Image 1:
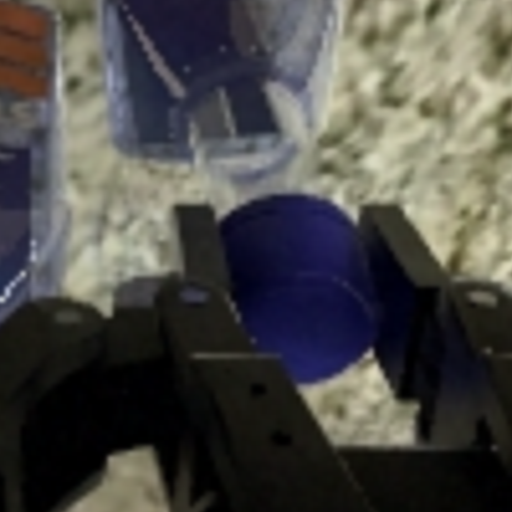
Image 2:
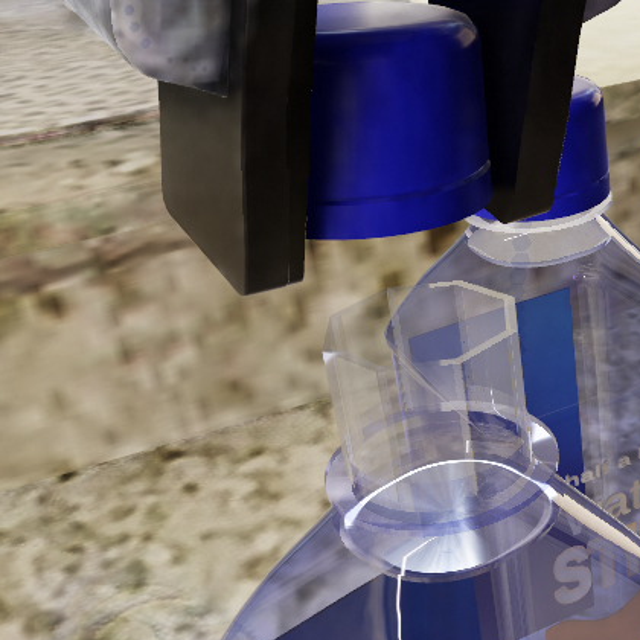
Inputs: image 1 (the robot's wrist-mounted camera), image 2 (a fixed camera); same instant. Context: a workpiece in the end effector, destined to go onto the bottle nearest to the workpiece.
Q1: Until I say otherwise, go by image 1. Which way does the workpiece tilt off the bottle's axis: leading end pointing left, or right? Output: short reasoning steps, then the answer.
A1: Leading end at [280, 255]
20 mm back along its center line: [294, 330]
If it were straight, that would be at [303, 328]
The difference has a component of 9.7 px left
At about 5.58 px/mm, that's 9.7 / 5.58 = 1.7 mm
Its back end leans asin(1.7 / 20) = 5° that way, so its leading end points right
So: Right

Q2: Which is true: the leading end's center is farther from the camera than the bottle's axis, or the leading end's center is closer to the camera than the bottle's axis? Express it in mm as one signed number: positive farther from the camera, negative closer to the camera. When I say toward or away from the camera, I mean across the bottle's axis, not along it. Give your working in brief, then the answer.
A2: Image 1: leading end at [280, 255], bottle at [262, 181]
Image 2: leading end at [366, 200], bottle at [421, 323]
Let g be the gap along the axis, d the offset away from image 1's camera, and s the offset to the right in image 1
s ≈ -0.9 mm
In image 1 it looks 15.0 mm out along the axis: 0.63 g + 0.78 d = 15.0
In image 2 it looks 16.2 mm out along the axis: 0.9 g + 0.28 d - 0.33 s = 16.2
Solving: g = 15.6 mm, d = 6.6 mm
So: 6.6
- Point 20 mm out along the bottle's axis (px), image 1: [282, 245]
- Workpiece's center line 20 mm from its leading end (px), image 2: [349, 36]
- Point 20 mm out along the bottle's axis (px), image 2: [399, 174]
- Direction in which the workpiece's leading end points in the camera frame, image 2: [0.02, 0.91, 0.41]
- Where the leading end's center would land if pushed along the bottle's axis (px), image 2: [384, 311]
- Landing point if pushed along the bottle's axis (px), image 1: [265, 206]
